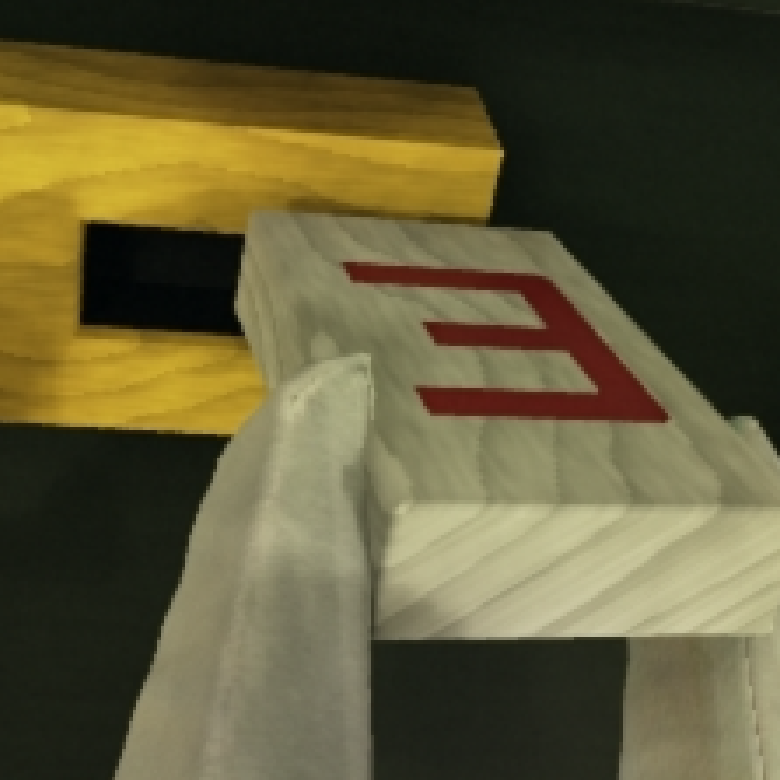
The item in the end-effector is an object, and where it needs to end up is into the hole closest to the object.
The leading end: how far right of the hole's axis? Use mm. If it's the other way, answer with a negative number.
16.8

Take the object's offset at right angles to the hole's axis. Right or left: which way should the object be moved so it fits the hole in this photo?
left

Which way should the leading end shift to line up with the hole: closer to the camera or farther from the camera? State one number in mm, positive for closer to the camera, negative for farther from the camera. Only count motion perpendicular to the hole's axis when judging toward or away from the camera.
-3.6

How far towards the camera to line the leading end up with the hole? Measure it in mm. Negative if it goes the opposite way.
-3.6

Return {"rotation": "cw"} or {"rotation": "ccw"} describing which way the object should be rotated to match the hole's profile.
{"rotation": "ccw"}

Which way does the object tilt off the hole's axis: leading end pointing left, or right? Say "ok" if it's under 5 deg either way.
Left

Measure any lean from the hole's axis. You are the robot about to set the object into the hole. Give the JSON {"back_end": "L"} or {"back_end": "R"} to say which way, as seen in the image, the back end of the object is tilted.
{"back_end": "R"}

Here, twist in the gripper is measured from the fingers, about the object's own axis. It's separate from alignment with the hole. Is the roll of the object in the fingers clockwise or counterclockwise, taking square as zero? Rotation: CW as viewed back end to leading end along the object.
Counterclockwise

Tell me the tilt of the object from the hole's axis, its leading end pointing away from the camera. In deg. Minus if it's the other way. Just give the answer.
4

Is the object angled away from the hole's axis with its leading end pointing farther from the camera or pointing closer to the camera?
Farther
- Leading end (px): (395, 269)
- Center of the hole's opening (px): (243, 291)
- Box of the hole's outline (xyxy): [75, 221, 413, 356]
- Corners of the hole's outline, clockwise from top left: (82, 221), (413, 248), (392, 356), (75, 334)
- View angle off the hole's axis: 31 deg
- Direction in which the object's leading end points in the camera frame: [-0.25, -0.43, 0.87]
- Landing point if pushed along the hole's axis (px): (388, 241)
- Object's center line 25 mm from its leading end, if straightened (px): (428, 404)
